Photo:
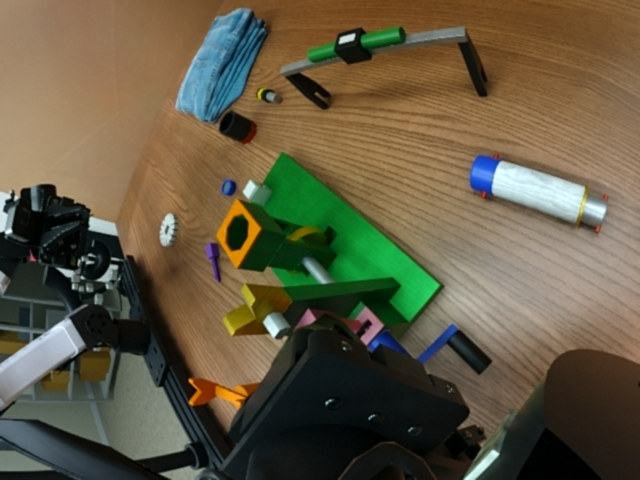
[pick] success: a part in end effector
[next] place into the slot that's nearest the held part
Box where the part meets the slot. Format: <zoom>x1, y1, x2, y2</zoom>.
<zoom>310, 270, 410, 370</zoom>
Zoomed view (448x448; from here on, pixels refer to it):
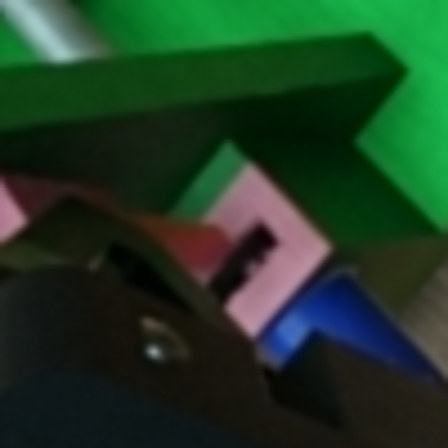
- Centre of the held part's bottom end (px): (197, 280)
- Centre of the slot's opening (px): (230, 275)
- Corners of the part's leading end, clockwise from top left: (226, 227), (239, 243), (169, 331), (157, 315)
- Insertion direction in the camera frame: [0.61, 0.17, 0.77]
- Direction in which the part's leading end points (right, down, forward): [0.73, 0.26, 0.63]
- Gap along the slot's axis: 10.9 mm
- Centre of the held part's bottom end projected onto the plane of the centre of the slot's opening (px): (232, 276)
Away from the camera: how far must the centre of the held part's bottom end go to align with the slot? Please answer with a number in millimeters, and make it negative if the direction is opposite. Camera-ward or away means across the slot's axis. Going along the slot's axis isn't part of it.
+0.5
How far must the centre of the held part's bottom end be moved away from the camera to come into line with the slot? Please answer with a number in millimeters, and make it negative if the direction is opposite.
+0.5
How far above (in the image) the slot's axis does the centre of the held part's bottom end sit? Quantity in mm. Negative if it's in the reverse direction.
-0.1
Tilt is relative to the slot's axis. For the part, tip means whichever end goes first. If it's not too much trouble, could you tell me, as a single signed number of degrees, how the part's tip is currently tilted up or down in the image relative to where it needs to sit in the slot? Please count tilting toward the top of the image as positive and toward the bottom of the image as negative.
-8°
